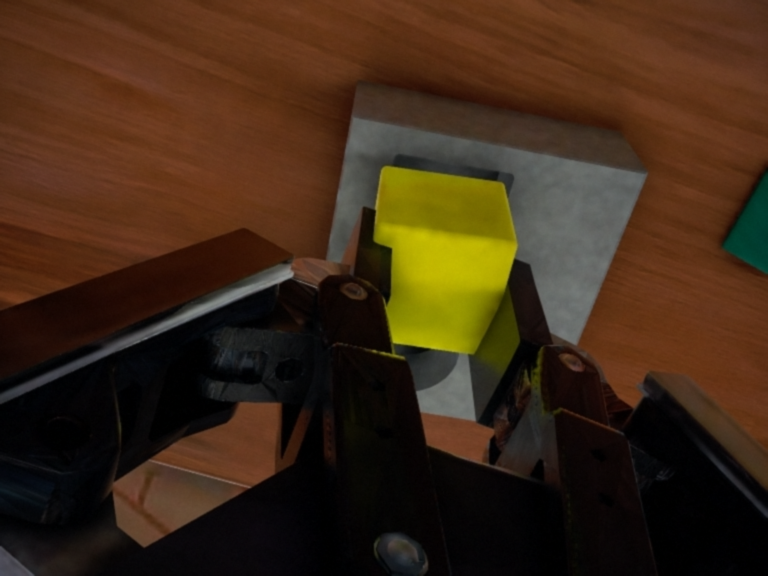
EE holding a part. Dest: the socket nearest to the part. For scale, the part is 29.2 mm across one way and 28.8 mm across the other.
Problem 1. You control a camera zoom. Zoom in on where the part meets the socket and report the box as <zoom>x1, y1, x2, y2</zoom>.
<zoom>250, 20, 550, 320</zoom>
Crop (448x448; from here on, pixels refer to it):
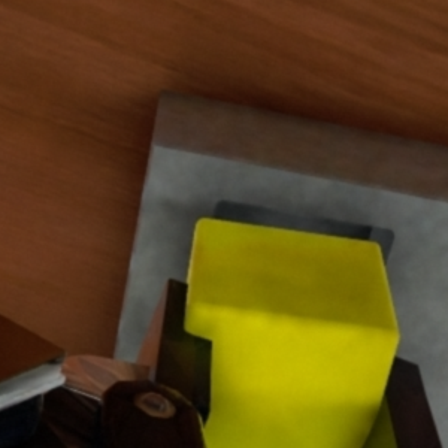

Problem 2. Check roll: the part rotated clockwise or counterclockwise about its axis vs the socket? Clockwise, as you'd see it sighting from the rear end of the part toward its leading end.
Counterclockwise

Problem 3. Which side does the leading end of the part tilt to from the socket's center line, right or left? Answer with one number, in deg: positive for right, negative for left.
1.0

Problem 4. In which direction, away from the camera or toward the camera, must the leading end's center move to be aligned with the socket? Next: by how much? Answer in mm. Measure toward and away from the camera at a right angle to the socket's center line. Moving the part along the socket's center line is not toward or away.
Away, 2.4 mm

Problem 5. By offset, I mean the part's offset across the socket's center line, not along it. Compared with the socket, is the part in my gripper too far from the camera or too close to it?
It's too close to the camera.

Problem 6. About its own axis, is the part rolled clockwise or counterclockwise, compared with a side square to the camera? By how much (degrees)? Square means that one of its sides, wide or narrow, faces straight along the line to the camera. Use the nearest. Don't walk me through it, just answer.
Clockwise, 12.1°

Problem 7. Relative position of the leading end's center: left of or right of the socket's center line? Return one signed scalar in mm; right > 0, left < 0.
-2.3

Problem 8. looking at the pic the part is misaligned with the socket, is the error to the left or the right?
to the left

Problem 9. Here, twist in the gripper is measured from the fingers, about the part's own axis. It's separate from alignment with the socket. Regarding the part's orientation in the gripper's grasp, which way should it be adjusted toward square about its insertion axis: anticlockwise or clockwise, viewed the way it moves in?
Clockwise

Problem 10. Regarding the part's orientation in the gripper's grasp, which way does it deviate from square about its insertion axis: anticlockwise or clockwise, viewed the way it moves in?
Anticlockwise

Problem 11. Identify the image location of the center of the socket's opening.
(285, 295)

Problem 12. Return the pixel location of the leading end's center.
(272, 308)

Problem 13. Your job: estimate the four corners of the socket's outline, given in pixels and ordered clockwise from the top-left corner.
(216, 196), (396, 231), (348, 385), (182, 356)

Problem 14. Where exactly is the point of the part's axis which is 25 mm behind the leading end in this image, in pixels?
(275, 390)

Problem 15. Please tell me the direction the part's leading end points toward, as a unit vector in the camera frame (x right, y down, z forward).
[0.04, -0.53, 0.84]

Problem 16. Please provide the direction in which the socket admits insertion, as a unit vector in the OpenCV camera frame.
[0.02, -0.53, 0.85]

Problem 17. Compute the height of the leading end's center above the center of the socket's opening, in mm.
8.9 mm

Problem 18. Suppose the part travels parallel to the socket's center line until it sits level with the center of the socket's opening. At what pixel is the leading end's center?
(270, 284)
